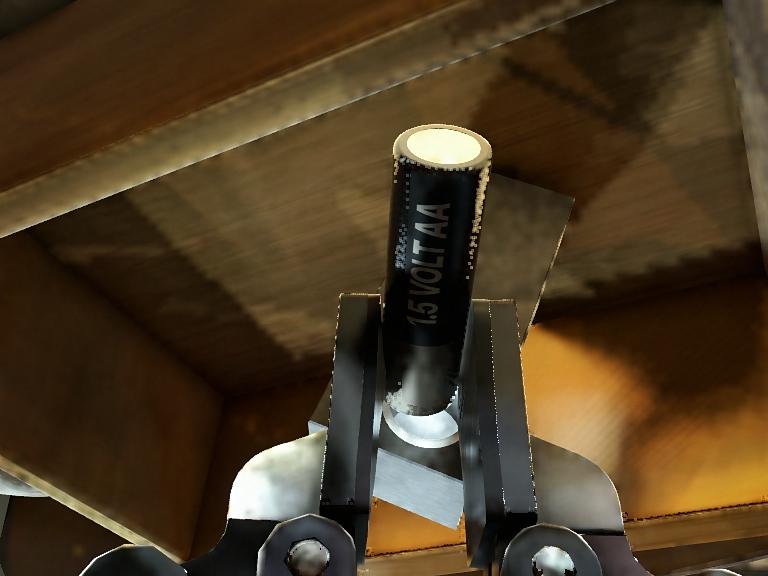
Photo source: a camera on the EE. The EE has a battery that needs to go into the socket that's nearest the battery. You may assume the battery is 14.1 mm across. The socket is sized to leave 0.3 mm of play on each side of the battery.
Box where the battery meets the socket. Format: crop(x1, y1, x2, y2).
crop(210, 120, 650, 560)
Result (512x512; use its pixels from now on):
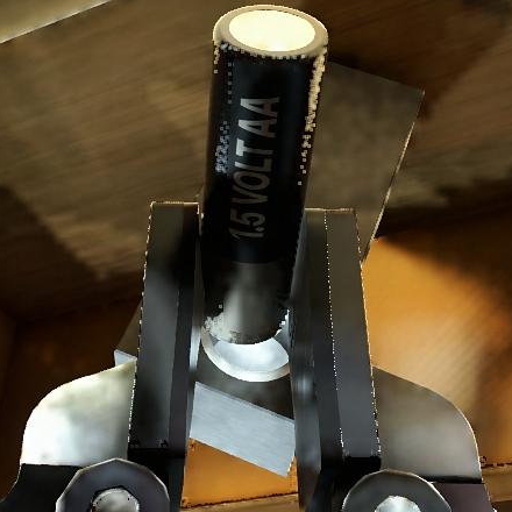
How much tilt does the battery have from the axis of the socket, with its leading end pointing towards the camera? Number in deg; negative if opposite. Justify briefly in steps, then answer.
If it were straight, the battery would be seen about 29° from end-on
It's seen about 43° from end-on
Its tail end leans 43 - 29 = 14° further from the camera, so its leading end points nearer to the camera
Answer: +14
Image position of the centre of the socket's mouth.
(255, 329)
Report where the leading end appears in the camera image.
(240, 318)
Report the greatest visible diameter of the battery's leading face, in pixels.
87
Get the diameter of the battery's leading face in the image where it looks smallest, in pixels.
64
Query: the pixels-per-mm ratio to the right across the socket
6.3
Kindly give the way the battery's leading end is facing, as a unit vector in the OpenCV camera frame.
[-0.05, 0.78, 0.63]
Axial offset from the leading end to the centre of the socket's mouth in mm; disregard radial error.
3.8 mm
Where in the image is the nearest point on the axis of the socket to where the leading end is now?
(257, 318)
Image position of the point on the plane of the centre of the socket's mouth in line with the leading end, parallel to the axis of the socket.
(239, 329)
